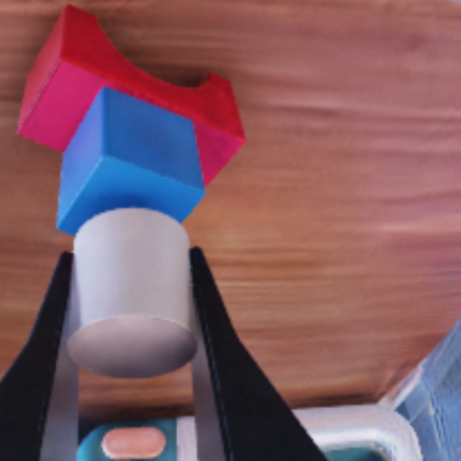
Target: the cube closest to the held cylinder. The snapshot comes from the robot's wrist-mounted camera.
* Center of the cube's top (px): (129, 212)
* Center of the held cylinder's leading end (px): (131, 245)
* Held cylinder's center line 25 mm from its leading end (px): (132, 332)
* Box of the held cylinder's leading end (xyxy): [74, 207, 189, 279]
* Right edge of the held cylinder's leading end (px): (189, 244)
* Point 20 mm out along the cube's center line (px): (131, 274)
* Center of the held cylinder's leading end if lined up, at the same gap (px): (130, 237)
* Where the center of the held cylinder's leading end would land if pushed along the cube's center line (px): (131, 220)
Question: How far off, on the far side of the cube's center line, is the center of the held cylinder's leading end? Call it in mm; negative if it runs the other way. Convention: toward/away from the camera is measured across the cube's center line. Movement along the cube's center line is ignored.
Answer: 3
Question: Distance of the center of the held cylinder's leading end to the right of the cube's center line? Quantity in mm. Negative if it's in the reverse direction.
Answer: 0
